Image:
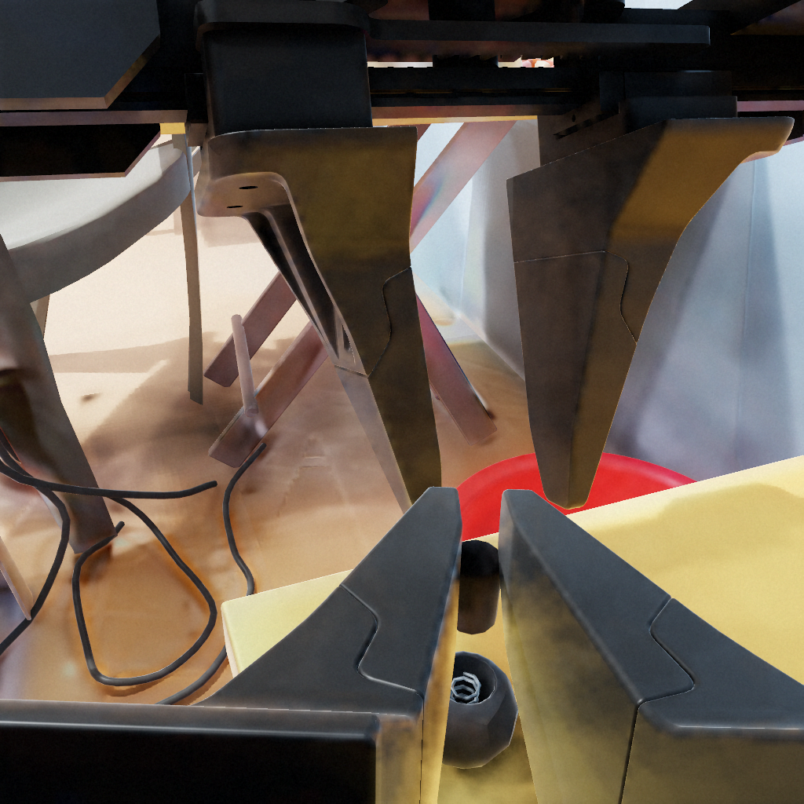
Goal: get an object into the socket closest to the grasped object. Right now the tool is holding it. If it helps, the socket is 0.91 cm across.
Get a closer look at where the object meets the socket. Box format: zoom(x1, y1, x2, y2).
zoom(320, 520, 580, 780)
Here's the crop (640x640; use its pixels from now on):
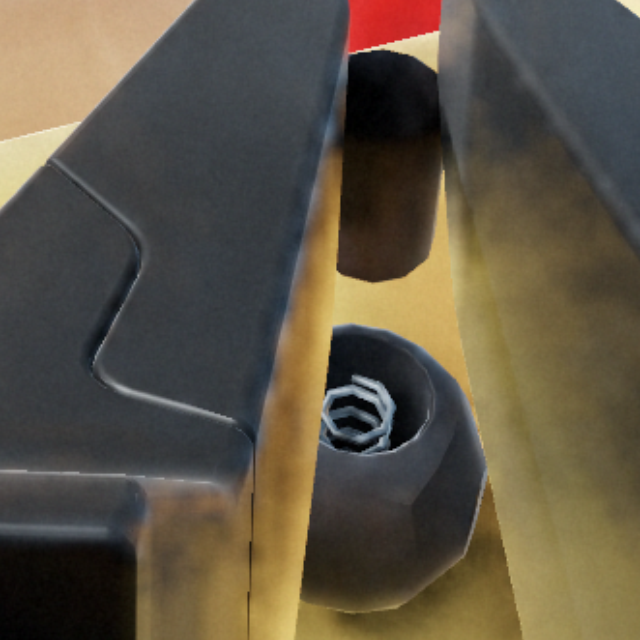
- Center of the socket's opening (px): (359, 391)
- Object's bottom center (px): (370, 235)
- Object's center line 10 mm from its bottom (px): (381, 123)
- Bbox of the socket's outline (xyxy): [290, 335, 429, 452]
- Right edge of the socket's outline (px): (430, 402)
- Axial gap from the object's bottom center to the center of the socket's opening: 0.0137 m
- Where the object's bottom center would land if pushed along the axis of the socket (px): (355, 385)

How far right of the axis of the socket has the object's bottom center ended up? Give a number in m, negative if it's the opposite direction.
-0.0003

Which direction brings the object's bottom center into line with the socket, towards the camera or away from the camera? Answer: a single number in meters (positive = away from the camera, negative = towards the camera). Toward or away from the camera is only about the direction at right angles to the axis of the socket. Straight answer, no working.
-0.0004

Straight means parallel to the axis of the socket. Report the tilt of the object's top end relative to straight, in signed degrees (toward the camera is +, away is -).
+4°
